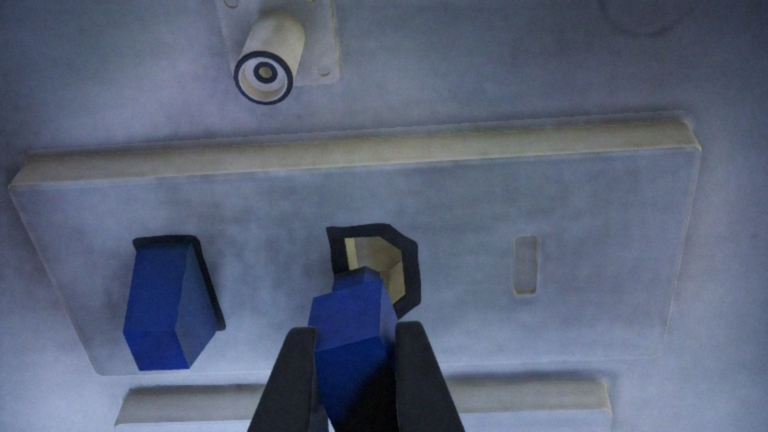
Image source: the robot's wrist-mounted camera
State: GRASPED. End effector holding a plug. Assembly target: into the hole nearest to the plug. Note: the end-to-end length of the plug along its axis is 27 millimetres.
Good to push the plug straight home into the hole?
Not yet. Tilt the plug's tail end 13 deg to the far side, pivoting on its leading end. Move the plug 2.9 mm to the near side. Then push it straight in.

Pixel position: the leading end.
[370, 307]

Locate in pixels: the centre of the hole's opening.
[375, 276]

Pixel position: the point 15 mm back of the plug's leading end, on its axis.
[366, 356]

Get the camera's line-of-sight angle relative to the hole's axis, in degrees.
42 deg

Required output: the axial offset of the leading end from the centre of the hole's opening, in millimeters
5.2 mm

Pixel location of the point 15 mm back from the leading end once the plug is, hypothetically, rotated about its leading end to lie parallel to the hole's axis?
[366, 371]

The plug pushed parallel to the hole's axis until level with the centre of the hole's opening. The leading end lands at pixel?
[371, 287]
